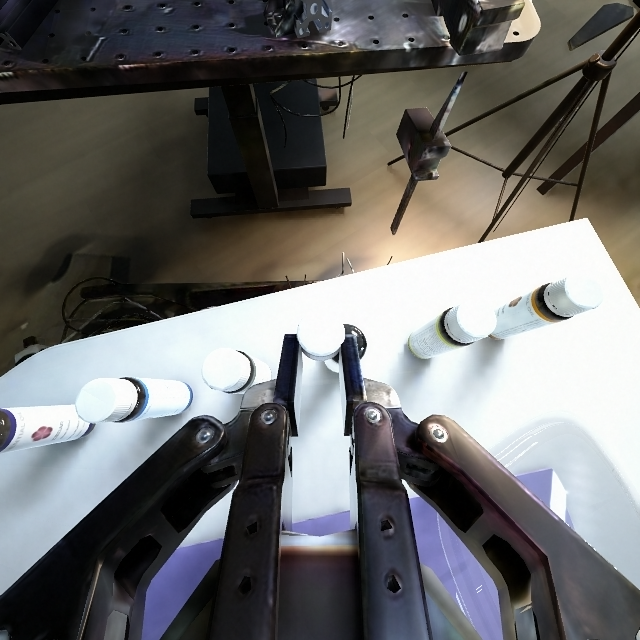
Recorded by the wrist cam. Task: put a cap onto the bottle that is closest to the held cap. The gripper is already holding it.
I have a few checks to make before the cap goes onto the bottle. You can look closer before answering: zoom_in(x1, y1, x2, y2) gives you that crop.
zoom_in(230, 290, 390, 450)
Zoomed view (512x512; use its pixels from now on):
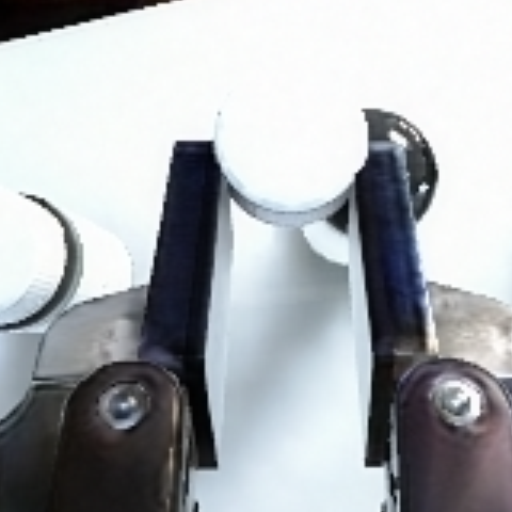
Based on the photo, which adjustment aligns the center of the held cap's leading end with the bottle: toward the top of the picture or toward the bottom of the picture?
up
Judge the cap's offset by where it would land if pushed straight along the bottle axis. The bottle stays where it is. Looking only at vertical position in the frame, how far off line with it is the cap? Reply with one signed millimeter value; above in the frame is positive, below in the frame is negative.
-1.7 mm
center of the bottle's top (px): (376, 163)
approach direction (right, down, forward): [0.00, 0.26, 0.97]
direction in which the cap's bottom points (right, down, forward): [-0.01, 0.26, 0.97]
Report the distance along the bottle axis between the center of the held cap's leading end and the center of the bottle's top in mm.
Unclear when looking along the axis: probably 4 to 20 mm. A side view would settle it.
